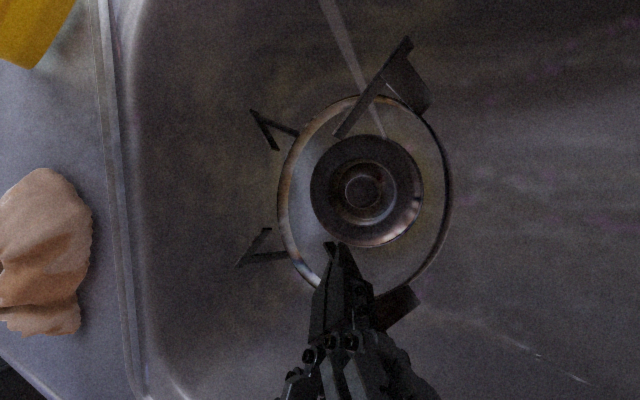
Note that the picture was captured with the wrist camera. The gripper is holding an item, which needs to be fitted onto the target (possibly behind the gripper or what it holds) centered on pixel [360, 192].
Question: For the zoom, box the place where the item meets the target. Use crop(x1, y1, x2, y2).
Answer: crop(230, 40, 520, 330)
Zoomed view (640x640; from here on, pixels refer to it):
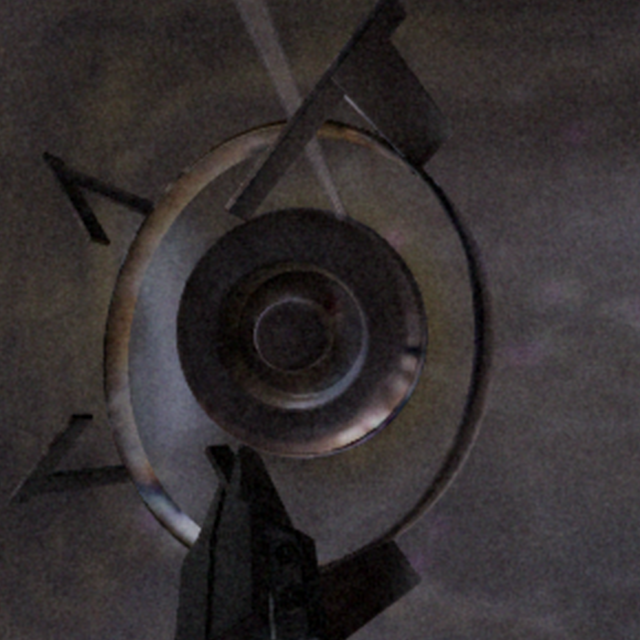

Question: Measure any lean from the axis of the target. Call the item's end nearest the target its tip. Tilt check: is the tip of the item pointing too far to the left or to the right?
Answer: right

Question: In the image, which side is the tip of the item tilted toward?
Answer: Right

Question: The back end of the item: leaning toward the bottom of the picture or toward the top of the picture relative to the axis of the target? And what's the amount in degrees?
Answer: 10° up

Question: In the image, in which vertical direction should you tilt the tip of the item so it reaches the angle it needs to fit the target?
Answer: Up

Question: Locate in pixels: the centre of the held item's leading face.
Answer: [256, 346]

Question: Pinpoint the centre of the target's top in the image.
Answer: [287, 336]

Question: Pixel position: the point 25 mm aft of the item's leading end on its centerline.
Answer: [219, 340]

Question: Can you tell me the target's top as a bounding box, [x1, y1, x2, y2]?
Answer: [196, 235, 393, 433]

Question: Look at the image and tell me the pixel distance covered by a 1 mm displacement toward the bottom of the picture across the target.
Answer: 1.8

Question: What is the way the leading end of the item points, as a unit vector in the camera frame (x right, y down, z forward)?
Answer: [0.68, 0.09, 0.73]

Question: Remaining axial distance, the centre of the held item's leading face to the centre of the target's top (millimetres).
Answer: Unclear from nearly end-on: roughly 56 to 85 mm. A look from the side would help.

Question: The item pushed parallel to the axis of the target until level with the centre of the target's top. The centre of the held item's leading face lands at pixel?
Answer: [287, 335]

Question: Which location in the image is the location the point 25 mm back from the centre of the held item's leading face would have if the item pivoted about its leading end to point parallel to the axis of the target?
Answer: [239, 352]

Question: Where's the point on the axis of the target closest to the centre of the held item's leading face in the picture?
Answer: [256, 347]
